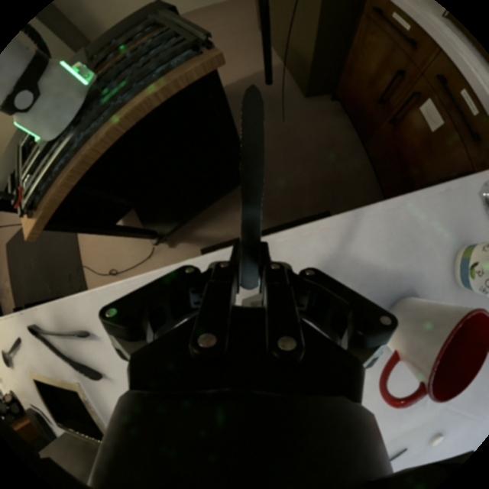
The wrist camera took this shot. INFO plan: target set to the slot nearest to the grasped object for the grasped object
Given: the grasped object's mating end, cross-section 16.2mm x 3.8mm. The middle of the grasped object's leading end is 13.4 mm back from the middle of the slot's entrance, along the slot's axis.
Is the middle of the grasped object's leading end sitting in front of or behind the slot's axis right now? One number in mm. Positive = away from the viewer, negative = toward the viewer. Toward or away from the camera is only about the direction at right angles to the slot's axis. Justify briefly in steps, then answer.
Leading end at (249, 289), slot at (262, 302)
Gap along the axis ≈ 13.4 mm
Pushed straight in, it lands at (251, 304)
Its miss has a component of 0.4 px away from the viewer
Scale that way ≈ 0.57 px/mm
Offset = 0.4 / 0.57 = 0.7 mm
Answer: 0.7
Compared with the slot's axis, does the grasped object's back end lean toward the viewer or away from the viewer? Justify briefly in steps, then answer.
If it were straight, the grasped object would be seen about 66° from end-on
It's seen about 61° from end-on
Its back end leans 66 - 61 = 5° toward the viewer, so its leading end points away from the viewer
Answer: Toward
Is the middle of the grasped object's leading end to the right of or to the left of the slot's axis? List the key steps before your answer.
Leading end at (249, 289), slot at (262, 302)
Gap along the axis ≈ 13.4 mm
Pushed straight in, it lands at (251, 304)
Its miss has a component of 11.1 px to the left
Scale that way ≈ 1.22 px/mm
Offset = 11.1 / 1.22 = 9.1 mm
Answer: Left
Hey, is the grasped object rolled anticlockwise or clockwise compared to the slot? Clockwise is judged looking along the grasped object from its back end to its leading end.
Anticlockwise
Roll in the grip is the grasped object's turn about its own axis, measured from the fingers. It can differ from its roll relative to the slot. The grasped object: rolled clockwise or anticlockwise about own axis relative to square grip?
Anticlockwise
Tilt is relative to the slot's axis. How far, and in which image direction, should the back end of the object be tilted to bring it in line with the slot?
10° to the left
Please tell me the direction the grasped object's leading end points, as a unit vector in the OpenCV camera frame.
[-0.02, 0.96, 0.29]
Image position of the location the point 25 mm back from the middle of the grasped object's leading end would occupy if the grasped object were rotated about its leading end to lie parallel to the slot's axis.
(244, 260)
